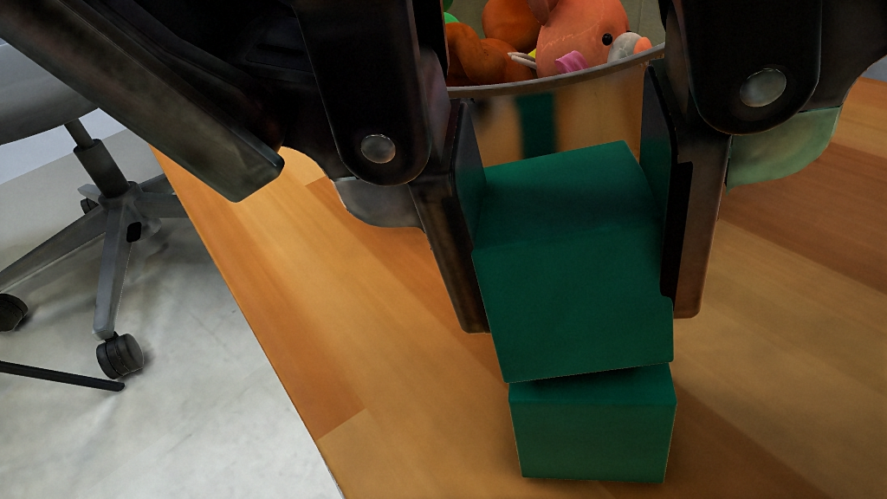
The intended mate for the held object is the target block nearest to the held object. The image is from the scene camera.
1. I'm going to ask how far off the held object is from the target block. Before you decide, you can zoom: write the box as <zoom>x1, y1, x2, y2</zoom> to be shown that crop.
<zoom>400, 100, 780, 480</zoom>
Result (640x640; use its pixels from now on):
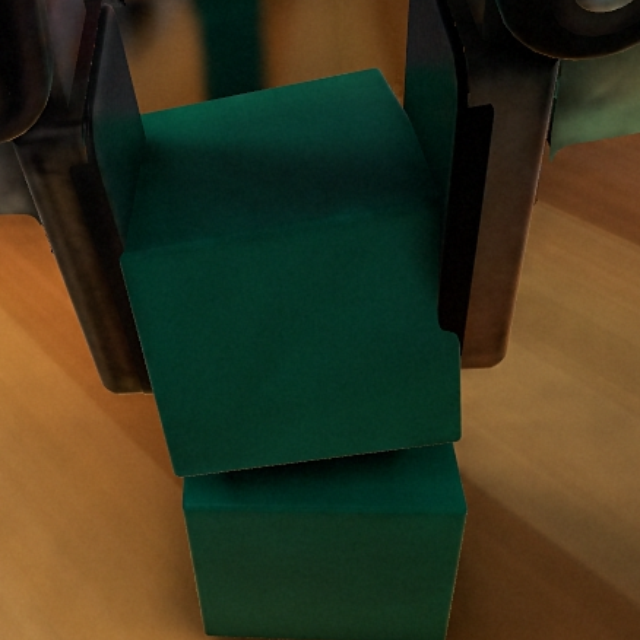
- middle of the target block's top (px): (312,402)
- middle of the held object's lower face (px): (293,369)
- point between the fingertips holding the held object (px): (290,326)
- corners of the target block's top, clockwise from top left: (192,316), (426,310), (468,513), (180,507)
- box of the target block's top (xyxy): [180, 310, 468, 513]
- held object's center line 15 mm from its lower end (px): (278,265)
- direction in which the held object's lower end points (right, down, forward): [0.24, 0.82, 0.52]
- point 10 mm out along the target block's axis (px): (311,343)
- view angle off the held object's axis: 48°
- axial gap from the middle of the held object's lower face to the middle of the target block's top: 3.9 mm
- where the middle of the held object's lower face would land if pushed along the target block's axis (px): (294,391)

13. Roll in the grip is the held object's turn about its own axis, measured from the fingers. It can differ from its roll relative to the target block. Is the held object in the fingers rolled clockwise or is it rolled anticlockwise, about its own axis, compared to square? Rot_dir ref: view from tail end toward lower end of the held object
anticlockwise

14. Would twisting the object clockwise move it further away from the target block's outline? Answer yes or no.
No

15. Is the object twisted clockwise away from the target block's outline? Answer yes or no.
No

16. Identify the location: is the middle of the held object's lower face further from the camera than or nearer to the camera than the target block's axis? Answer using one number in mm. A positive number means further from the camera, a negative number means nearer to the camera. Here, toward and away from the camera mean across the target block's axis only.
+1.6

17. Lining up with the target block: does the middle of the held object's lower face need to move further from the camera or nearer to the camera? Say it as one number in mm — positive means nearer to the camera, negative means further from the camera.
+1.6

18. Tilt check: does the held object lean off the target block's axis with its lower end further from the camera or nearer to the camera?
nearer

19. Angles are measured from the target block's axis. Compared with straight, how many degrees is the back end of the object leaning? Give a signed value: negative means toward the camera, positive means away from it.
+6°

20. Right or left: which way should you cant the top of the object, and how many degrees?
Right, 5 degrees

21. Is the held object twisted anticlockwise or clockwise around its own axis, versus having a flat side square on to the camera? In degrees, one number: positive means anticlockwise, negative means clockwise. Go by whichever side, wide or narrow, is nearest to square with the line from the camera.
+3
